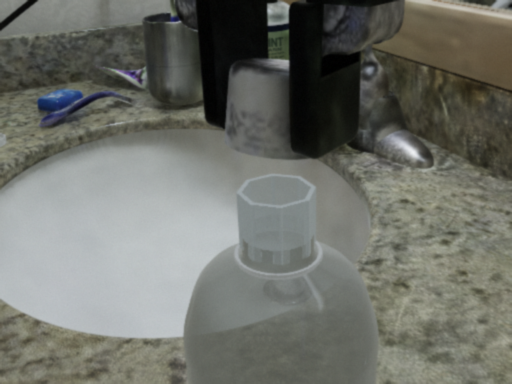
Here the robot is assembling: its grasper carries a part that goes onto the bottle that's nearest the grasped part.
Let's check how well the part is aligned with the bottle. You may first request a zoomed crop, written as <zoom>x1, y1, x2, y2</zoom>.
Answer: <zoom>170, 40, 370, 240</zoom>
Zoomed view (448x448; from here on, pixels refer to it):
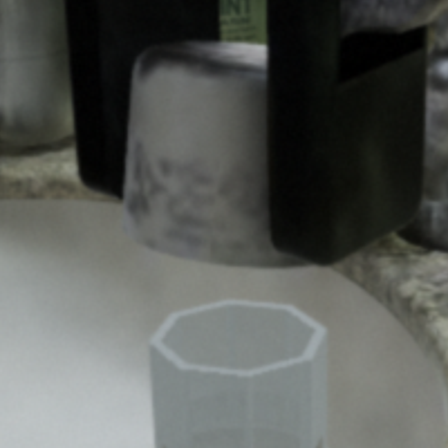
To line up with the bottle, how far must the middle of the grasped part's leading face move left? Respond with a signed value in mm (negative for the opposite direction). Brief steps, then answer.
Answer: Lower end at (235, 234), bottle at (238, 334)
Gap along the axis ≈ 13.9 mm
Pushed straight on, it lands at (238, 333)
Its miss has a component of 0.5 px left
Scale that way ≈ 7.67 px/mm
Offset = 0.5 / 7.67 = 0.1 mm
So: -0.1
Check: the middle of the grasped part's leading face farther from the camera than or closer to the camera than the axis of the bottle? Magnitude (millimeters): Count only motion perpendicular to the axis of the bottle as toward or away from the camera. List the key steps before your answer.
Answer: Lower end at (235, 234), bottle at (238, 334)
Gap along the axis ≈ 13.9 mm
Pushed straight on, it lands at (238, 333)
Its miss has a component of 1.1 px farther from the camera
Scale that way ≈ 3.4 px/mm
Offset = 1.1 / 3.4 = 0.3 mm
So: Farther, 0.3 mm
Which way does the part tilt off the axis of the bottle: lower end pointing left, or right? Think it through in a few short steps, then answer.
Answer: Lower end at (235, 234)
20 mm back along its center line: (251, 74)
If it were straight, that would be at (230, 77)
The difference has a component of 21.3 px right
At about 8.37 px/mm, that's 21.3 / 8.37 = 2.5 mm
Its upper end leans asin(2.5 / 20) = 7° that way, so its lower end points left
So: Left
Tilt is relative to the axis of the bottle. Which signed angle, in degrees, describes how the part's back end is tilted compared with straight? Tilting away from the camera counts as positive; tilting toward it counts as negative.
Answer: +7°
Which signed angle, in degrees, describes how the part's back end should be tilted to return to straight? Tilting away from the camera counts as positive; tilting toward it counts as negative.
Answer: -7°
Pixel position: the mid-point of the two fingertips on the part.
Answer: (241, 208)
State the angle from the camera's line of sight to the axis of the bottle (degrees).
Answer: 64°
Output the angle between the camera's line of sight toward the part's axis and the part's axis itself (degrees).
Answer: 75°
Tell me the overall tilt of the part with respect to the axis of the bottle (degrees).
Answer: 10°
